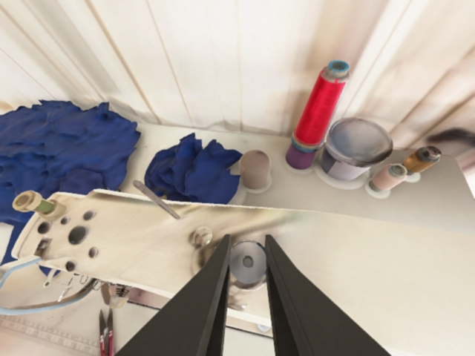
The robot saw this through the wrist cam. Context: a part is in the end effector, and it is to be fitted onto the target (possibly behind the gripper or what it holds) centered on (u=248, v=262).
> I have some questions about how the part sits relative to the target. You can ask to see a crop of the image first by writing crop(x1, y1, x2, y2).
crop(190, 210, 290, 310)
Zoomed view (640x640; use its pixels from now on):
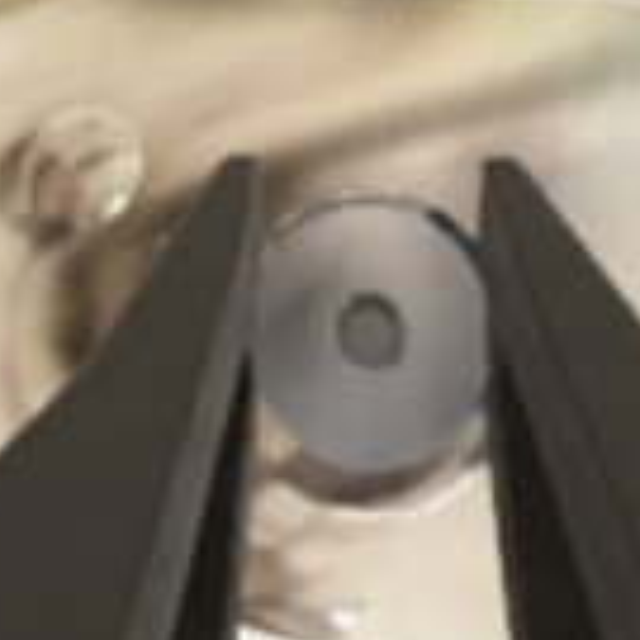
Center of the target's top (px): [371, 338]
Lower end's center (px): [367, 318]
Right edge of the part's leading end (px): [481, 317]
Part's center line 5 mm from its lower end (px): [368, 325]
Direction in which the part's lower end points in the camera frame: [0.03, 0.29, 0.96]
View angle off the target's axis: 3.4 degrees
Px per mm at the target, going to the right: 8.5
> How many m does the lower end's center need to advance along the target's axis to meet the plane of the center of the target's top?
Unclear from nearly end-on: probably 0.0280 to 0.0440 m. A side view would help.
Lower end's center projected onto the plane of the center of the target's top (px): [369, 340]
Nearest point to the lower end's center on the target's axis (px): [370, 315]
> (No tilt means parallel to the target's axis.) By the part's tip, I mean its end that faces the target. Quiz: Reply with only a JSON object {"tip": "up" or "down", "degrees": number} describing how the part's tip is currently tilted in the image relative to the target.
{"tip": "up", "degrees": 11.2}
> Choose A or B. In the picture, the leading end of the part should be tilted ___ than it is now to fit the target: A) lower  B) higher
A
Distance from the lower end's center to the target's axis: 0.0004 m
